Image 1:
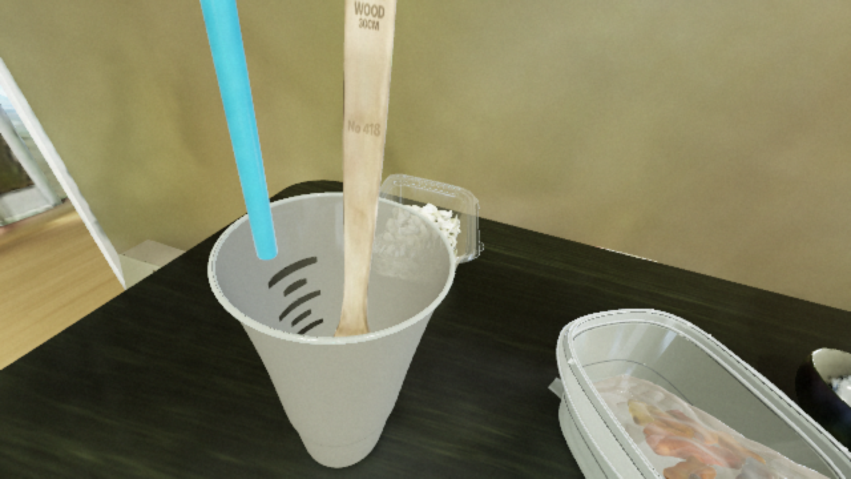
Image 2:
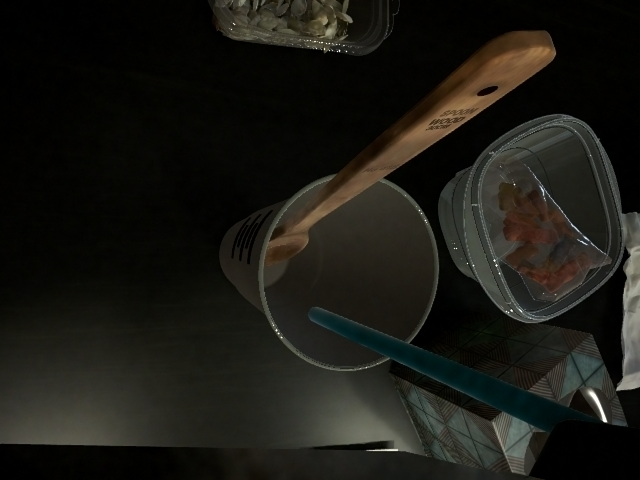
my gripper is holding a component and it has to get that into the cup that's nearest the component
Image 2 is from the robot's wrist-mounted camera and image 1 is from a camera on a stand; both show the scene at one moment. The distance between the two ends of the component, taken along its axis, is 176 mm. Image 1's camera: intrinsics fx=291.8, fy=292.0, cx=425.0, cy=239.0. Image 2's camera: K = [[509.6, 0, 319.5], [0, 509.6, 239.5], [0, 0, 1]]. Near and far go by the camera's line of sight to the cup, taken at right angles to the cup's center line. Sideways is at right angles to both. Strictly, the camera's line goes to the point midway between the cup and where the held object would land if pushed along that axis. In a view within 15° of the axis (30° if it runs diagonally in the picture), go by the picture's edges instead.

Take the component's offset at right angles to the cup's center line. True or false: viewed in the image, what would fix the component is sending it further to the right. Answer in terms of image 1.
True
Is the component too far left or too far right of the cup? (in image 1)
left
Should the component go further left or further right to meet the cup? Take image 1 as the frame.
right
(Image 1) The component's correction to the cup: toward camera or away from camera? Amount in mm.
Away from camera, 4.8 mm.
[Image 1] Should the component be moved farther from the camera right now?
Yes
